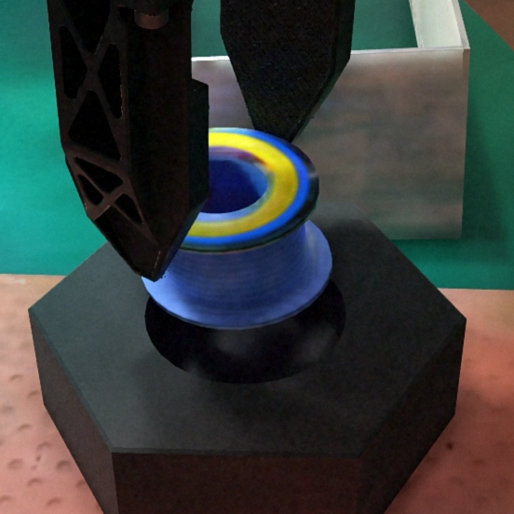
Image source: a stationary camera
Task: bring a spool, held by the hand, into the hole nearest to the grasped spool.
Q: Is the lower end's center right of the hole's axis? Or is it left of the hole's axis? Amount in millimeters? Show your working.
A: Lower end at (236, 264), hole at (245, 311)
Gap along the axis ≈ 1.7 mm
Pushed straight in, it lands at (236, 270)
Its miss has a component of 7.8 px left
Scale that way ≈ 4.55 px/mm
Offset = 7.8 / 4.55 = 1.7 mm
Answer: left, 1.7 mm
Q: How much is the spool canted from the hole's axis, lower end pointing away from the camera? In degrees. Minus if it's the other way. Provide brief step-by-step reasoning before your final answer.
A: Lower end at (236, 264)
20 mm back along its center line: (232, 191)
If it were straight, that would be at (234, 191)
The difference has a component of 0.4 px farther from the camera
At about 2.77 px/mm, that's 0.4 / 2.77 = 0.1 mm
Its tail end leans asin(0.1 / 20) = 0° that way
Answer: 0
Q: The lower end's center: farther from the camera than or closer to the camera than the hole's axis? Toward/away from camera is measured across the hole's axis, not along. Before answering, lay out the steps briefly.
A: Lower end at (236, 264), hole at (245, 311)
Gap along the axis ≈ 1.7 mm
Pushed straight in, it lands at (236, 270)
Its miss has a component of 41.3 px farther from the camera
Scale that way ≈ 2.95 px/mm
Offset = 41.3 / 2.95 = 14.0 mm
Answer: farther
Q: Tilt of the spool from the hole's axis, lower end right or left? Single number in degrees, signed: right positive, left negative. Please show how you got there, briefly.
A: Lower end at (236, 264)
20 mm back along its center line: (232, 191)
If it were straight, that would be at (234, 191)
The difference has a component of 1.8 px left
At about 4.69 px/mm, that's 1.8 / 4.69 = 0.4 mm
Its tail end leans asin(0.4 / 20) = 1° that way, so its lower end points right
Answer: 1
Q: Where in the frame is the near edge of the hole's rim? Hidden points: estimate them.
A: (247, 384)
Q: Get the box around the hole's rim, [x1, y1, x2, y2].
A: [144, 247, 345, 384]
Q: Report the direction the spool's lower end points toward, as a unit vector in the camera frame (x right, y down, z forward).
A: [0.04, 0.77, 0.64]
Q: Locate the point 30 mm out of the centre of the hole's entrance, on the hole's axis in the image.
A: (242, 199)
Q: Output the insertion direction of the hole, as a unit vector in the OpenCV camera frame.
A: [0.02, 0.77, 0.64]
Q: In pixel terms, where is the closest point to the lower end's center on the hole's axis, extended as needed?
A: (245, 305)
